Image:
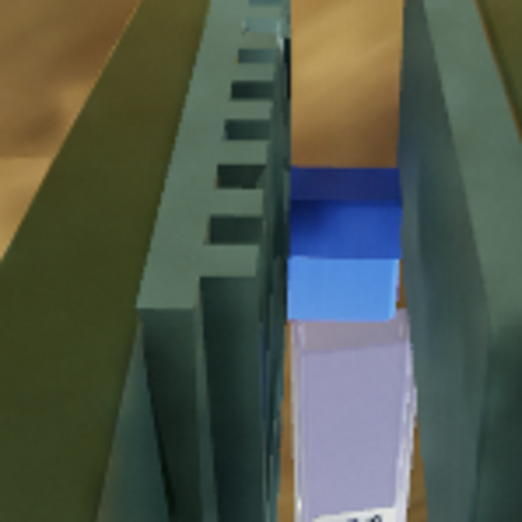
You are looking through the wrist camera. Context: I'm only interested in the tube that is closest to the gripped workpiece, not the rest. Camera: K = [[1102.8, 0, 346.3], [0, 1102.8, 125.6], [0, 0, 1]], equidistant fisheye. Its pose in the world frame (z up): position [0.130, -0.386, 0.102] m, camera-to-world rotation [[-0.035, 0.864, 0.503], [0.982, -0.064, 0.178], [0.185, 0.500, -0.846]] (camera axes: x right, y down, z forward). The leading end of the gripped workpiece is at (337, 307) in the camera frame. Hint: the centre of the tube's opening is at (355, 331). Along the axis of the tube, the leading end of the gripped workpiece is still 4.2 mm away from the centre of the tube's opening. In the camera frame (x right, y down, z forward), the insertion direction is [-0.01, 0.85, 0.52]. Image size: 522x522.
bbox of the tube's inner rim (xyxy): [296, 311, 415, 352]
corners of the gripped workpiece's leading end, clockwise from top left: (280, 292), (393, 293), (395, 323), (279, 322)
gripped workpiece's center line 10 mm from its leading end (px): (339, 211)
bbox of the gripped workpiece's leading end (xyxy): [279, 292, 395, 323]
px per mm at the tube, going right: 11.8
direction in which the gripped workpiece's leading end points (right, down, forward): [-0.02, 0.83, 0.56]
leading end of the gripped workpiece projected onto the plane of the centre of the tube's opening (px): (336, 345)
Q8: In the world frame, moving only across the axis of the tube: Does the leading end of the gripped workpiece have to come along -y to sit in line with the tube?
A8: no
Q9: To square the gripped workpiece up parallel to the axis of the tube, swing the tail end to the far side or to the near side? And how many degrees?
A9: 3° to the far side
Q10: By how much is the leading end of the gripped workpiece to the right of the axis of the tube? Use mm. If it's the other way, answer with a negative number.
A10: -2
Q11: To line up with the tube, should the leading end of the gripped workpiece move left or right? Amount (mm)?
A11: 2 mm right
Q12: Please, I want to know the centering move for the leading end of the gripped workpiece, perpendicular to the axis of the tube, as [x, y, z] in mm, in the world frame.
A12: [-0.1, 1.9, -1.4]
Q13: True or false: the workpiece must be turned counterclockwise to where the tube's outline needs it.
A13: True
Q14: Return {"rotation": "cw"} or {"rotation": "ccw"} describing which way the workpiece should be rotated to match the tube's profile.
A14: {"rotation": "ccw"}
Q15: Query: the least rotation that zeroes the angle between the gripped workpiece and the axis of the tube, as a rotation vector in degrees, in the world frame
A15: [0, -3, 0]
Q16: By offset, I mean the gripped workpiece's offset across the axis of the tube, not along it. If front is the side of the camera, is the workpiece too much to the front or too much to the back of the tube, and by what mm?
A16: Too much to the front, 2 mm.
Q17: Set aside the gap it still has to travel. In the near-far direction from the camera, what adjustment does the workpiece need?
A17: Move it farther from the camera.
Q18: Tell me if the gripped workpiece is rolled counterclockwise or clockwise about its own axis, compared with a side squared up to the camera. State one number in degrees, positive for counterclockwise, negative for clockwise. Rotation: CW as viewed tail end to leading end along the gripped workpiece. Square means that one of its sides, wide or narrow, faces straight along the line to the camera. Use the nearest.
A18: 1
